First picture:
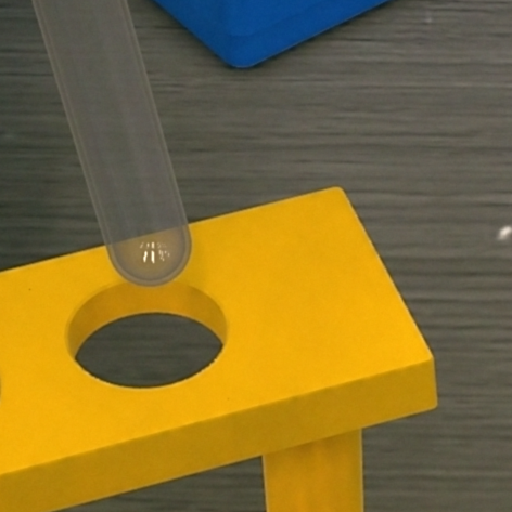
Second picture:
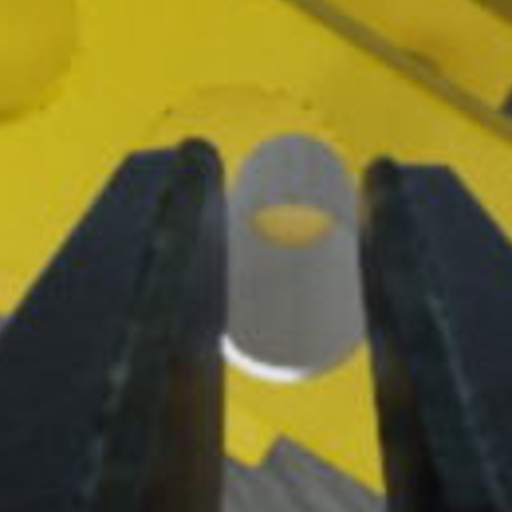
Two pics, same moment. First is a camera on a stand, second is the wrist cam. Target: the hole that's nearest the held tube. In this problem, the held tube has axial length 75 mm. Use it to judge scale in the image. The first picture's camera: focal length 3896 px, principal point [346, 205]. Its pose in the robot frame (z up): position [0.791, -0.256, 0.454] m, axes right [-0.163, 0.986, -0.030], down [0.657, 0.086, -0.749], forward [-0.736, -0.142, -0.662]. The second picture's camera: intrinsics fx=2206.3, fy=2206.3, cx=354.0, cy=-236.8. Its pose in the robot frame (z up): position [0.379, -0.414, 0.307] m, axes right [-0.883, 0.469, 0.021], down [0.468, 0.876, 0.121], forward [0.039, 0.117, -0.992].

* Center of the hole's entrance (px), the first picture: [147, 330]
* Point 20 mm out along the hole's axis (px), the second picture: [234, 261]
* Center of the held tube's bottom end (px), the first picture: [159, 278]
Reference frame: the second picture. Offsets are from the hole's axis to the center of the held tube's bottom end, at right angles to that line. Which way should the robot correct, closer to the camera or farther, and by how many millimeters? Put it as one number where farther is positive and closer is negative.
+2 mm
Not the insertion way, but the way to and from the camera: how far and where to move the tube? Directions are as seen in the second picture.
2 mm farther from the camera
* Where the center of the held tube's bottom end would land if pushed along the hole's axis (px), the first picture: [161, 303]
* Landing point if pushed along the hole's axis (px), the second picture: [293, 174]
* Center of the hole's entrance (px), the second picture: [240, 192]
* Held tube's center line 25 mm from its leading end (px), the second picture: [292, 213]
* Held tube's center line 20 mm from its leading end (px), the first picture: [124, 157]
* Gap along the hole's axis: 5 mm
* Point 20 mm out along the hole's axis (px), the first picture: [137, 220]
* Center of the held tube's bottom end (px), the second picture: [292, 189]
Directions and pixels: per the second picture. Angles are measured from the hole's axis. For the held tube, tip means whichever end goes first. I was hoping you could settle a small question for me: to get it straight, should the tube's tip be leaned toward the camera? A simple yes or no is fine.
Yes
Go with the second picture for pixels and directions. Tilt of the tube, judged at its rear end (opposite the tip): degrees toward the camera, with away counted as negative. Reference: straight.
13°
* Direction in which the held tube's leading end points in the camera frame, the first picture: [0.21, 0.82, 0.53]
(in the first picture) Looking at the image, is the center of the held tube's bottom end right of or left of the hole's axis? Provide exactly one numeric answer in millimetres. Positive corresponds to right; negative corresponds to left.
2
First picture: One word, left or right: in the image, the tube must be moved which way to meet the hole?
left
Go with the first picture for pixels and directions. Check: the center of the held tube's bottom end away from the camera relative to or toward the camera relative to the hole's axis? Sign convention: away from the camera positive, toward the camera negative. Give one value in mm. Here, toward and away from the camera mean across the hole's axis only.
5
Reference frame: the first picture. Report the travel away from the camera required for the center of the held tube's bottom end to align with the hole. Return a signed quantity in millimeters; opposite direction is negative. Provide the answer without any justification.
-5
